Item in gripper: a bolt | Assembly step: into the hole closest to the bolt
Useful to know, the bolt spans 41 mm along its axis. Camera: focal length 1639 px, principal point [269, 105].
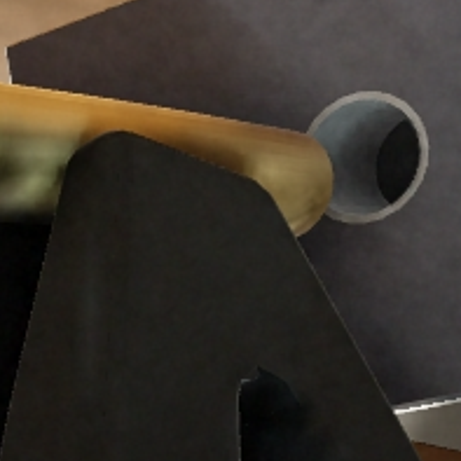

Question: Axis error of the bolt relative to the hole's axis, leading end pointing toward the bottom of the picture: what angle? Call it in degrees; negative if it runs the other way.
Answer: +1.2
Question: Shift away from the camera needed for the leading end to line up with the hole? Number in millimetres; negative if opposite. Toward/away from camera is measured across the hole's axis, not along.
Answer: -0.2
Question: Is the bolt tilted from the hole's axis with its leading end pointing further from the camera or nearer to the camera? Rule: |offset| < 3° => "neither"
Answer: nearer
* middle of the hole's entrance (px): [362, 157]
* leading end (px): [292, 186]
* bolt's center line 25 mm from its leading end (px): [38, 159]
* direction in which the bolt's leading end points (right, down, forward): [0.60, 0.10, 0.79]
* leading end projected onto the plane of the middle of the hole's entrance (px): [357, 191]
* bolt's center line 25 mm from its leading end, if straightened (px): [62, 171]
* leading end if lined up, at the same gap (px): [297, 150]
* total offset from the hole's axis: 2.6 mm
